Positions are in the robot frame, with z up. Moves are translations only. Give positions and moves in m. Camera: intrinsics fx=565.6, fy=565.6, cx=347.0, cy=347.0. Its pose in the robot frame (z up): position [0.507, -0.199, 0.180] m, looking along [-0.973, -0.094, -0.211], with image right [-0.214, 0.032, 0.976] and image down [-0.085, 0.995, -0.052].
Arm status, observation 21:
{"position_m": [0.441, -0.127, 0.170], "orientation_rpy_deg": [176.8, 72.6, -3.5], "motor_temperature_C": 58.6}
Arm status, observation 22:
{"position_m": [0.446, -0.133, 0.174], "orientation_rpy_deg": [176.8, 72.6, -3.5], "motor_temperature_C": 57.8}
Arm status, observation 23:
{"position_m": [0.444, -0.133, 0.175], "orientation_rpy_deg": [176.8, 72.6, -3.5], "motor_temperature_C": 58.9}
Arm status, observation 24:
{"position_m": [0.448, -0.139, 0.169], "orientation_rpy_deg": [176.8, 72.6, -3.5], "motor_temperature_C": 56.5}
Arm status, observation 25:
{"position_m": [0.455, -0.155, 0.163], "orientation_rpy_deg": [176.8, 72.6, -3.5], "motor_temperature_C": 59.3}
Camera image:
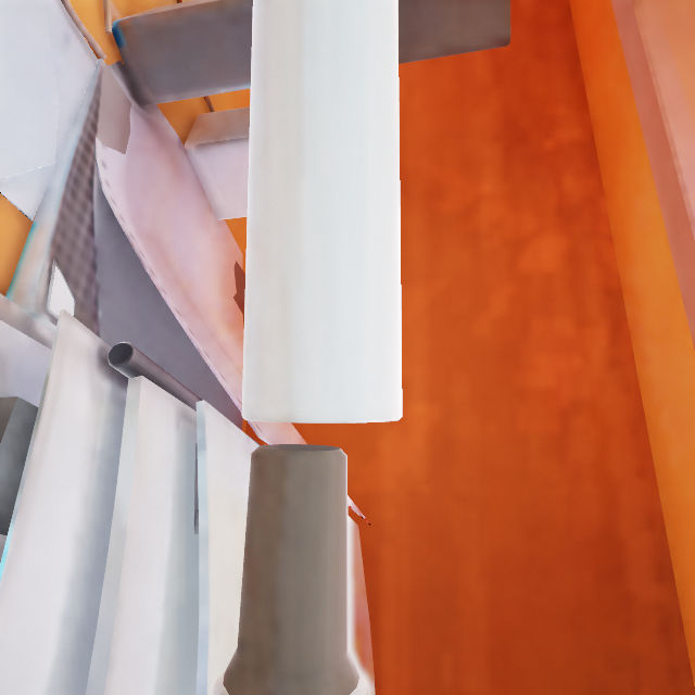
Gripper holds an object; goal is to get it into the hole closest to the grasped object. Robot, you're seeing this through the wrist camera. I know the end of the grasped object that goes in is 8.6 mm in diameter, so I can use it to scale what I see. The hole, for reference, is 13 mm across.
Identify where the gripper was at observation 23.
[0.444, -0.133, 0.175]
